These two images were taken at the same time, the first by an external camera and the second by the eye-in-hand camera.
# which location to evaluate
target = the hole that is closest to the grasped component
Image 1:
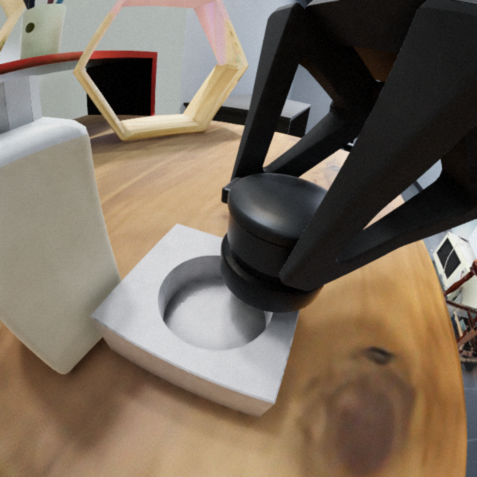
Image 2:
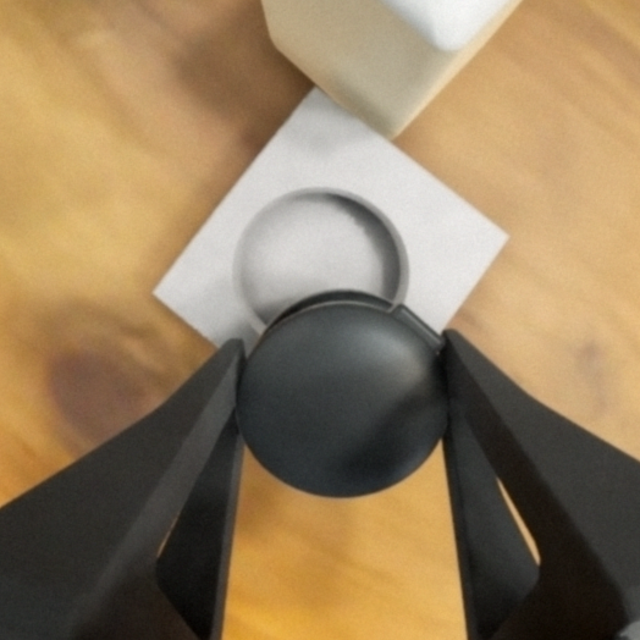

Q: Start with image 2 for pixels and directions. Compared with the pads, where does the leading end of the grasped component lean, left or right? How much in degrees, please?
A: 2 degrees left
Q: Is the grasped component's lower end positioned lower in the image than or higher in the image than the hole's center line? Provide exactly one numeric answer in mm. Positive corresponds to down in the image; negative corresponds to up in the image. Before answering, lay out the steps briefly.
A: Leading end at [342, 371], hole at [321, 273]
Gap along the axis ≈ 3.6 mm
Pushed straight in, it lands at [341, 368]
Its miss has a component of 95.4 px down in the image
Scale that way ≈ 3.79 px/mm
Offset = 95.4 / 3.79 = 25.2 mm
=> 25.2
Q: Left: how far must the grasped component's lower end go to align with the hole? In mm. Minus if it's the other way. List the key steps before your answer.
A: Leading end at [342, 371], hole at [321, 273]
Gap along the axis ≈ 3.6 mm
Pushed straight in, it lands at [341, 368]
Its miss has a component of 20.8 px right
Scale that way ≈ 3.88 px/mm
Offset = 20.8 / 3.88 = 5.4 mm
=> 5.4
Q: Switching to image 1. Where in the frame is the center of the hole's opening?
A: [216, 295]
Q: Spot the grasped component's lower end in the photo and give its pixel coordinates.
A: [271, 270]
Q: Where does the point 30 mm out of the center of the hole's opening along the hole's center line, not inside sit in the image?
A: [220, 234]
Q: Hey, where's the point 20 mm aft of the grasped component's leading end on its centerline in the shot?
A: [282, 232]
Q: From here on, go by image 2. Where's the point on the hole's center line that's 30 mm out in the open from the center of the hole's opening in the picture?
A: [322, 282]
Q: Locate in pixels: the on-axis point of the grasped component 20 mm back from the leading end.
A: [346, 392]
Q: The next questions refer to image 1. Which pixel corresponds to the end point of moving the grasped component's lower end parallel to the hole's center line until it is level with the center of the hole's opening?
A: [270, 275]
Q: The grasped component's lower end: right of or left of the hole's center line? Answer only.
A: Right
